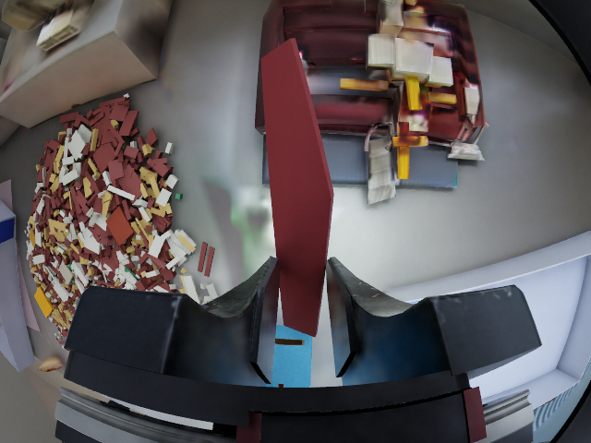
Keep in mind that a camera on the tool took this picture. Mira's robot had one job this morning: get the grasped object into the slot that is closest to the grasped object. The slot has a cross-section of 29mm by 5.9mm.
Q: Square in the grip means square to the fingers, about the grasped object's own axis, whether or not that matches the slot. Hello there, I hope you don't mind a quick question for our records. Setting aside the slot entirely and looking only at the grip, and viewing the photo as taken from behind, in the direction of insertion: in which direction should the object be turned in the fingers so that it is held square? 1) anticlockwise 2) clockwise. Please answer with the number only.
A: 1
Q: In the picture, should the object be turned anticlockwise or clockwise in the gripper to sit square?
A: anticlockwise
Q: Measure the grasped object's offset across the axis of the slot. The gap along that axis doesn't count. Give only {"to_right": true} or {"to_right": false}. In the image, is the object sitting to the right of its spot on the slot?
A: {"to_right": true}
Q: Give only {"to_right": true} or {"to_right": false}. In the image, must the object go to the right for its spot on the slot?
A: {"to_right": false}
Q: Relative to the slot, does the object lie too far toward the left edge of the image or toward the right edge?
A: It lies too far toward the right edge.
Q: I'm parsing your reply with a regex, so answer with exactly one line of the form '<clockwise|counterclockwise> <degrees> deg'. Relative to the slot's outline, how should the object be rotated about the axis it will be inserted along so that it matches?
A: counterclockwise 20 deg
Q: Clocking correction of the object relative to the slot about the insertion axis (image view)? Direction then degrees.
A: CCW 20 deg
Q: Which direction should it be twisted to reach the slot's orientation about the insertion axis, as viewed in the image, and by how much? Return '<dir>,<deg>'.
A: counterclockwise,20
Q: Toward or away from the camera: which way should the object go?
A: Away from the camera
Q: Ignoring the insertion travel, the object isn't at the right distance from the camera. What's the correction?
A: Move it farther from the camera.
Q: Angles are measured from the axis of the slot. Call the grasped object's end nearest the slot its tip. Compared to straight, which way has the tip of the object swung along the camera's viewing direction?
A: Away from the camera
